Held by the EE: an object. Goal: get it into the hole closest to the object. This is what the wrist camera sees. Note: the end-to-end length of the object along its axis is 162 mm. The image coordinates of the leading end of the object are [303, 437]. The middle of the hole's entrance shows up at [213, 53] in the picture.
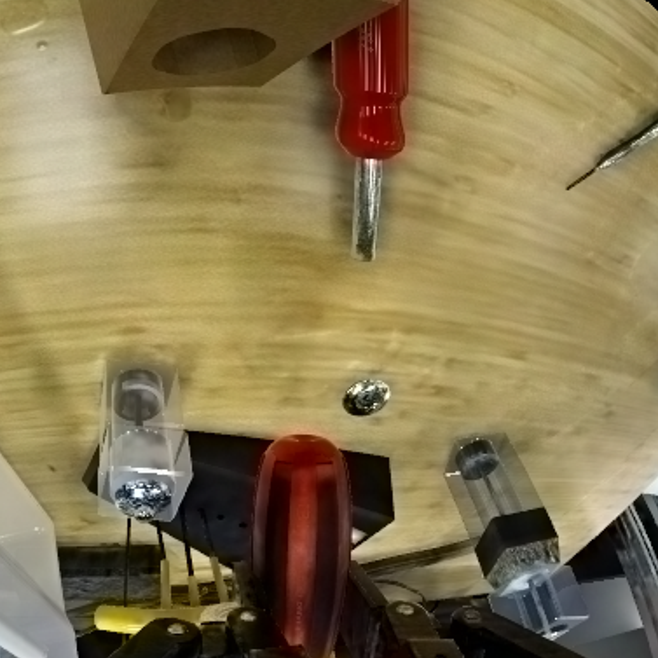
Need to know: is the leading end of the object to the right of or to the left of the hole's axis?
Right
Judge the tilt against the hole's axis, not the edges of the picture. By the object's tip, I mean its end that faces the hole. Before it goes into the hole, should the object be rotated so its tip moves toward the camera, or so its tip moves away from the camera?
It should be rotated so its tip moves toward the camera.
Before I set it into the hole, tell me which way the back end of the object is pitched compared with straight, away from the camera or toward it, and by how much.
Toward the camera by 9°
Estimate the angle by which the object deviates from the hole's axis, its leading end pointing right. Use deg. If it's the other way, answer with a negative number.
6
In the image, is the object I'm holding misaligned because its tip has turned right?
Yes
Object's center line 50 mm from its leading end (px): [299, 591]
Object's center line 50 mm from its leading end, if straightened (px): [313, 578]
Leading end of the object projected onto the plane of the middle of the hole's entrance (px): [235, 52]
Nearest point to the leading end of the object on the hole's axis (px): [285, 441]
